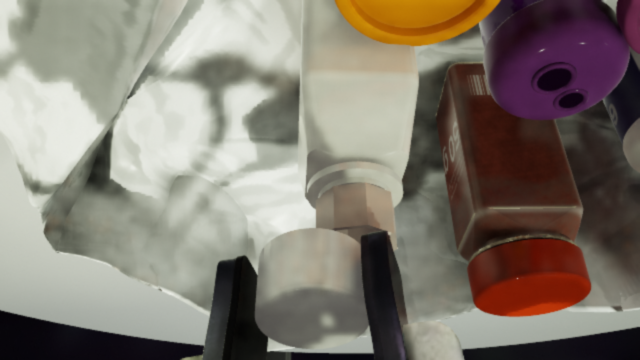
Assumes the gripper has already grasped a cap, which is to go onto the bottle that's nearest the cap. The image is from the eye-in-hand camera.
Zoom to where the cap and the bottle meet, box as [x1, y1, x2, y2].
[120, 50, 420, 350]
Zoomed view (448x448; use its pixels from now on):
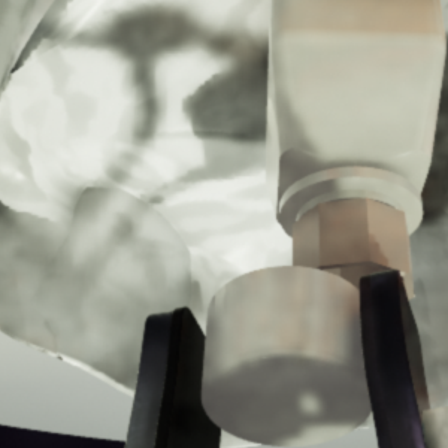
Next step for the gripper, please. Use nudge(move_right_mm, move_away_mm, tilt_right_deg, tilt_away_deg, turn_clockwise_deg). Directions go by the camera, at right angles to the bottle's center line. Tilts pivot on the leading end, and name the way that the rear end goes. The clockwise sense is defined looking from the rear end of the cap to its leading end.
nudge(12.6, 8.0, 0, 12, 0)
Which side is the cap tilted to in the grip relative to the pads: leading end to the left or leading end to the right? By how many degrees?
0.1 degrees left
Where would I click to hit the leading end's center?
(289, 319)
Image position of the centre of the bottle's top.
(354, 292)
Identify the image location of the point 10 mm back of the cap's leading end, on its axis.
(288, 365)
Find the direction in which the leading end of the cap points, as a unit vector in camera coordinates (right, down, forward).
[0.00, -0.69, 0.72]
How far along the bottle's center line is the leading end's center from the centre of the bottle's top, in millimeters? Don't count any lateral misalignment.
9.4 mm
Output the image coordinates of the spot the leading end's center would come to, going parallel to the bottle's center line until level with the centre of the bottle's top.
(289, 274)
